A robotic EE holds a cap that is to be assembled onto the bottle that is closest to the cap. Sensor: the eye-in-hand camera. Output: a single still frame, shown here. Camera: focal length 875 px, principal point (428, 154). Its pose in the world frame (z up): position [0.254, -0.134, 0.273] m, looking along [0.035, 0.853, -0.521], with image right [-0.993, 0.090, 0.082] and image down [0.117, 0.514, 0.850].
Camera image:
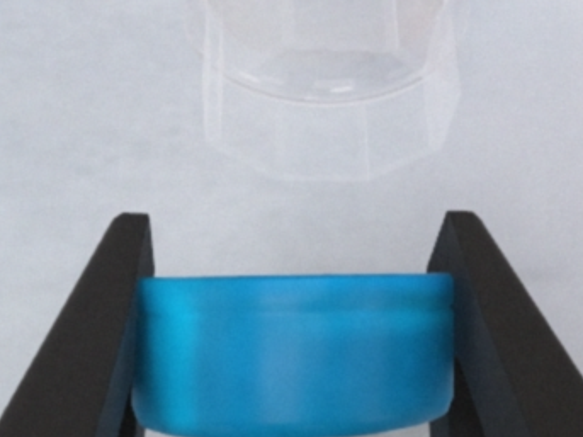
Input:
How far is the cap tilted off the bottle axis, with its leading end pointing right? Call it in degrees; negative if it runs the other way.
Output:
1
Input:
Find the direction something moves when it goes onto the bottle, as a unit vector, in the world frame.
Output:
[0.00, 0.00, -1.00]
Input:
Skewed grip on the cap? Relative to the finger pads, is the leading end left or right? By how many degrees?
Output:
Left, 1°
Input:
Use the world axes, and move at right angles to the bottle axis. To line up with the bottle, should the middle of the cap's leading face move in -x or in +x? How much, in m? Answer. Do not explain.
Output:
-x, 0.006 m
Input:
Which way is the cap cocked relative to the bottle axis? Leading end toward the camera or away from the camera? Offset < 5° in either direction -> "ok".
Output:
Toward
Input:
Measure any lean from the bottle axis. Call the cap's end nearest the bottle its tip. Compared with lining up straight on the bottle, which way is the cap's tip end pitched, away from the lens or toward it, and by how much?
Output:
Toward the lens, 24°
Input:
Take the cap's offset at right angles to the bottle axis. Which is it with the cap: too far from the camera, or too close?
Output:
Too far from the camera, 11 mm.
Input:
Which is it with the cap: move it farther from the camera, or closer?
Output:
Move it closer to the camera, 11 mm.
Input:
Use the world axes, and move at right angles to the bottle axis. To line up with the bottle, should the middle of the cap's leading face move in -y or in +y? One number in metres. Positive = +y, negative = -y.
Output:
-0.010
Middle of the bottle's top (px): (330, 118)
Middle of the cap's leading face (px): (297, 275)
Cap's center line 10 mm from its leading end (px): (297, 373)
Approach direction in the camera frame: [-0.08, -0.85, 0.52]
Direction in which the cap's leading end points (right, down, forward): [-0.02, -0.99, 0.14]
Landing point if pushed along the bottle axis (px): (297, 172)
